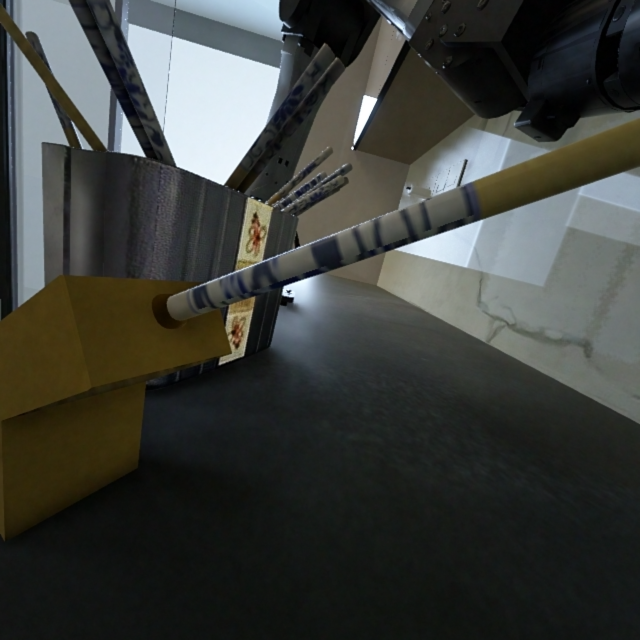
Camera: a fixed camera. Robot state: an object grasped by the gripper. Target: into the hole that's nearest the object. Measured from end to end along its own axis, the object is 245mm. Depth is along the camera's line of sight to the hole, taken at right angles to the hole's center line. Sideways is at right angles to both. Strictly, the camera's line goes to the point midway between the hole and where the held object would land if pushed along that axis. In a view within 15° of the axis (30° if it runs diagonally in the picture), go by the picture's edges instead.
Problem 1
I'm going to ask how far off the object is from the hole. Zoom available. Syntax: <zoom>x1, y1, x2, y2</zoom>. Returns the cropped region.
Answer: <zoom>120, 250, 250, 380</zoom>
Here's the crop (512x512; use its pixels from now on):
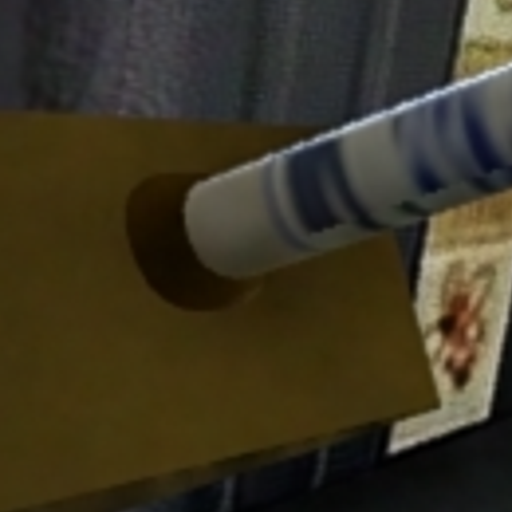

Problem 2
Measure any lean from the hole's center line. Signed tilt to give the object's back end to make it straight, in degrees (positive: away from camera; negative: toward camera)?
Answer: -5°

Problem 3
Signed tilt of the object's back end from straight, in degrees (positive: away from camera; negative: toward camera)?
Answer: +5°

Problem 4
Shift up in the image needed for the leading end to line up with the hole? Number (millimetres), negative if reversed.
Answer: 0

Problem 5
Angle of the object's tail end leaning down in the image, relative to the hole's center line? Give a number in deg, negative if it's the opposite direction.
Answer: 4

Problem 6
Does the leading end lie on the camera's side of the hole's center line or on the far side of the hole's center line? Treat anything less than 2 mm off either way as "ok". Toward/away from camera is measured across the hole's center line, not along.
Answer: ok

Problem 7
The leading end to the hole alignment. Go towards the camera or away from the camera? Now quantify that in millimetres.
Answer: 0 mm

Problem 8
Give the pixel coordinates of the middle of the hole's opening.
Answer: (199, 240)

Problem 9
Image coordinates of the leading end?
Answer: (222, 231)

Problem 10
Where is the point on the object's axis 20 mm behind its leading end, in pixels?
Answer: (471, 142)

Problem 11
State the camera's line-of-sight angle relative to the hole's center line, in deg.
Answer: 39°

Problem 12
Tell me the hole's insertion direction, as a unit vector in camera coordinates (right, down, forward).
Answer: [-0.85, 0.28, 0.44]

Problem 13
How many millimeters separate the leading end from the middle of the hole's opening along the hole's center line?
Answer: 3 mm

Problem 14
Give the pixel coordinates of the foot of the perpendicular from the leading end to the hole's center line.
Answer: (224, 228)

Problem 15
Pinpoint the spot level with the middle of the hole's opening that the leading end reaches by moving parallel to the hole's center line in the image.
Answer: (197, 243)

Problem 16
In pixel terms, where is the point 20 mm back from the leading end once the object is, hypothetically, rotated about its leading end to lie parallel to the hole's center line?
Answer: (442, 127)

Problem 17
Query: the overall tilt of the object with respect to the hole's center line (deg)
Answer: 7°
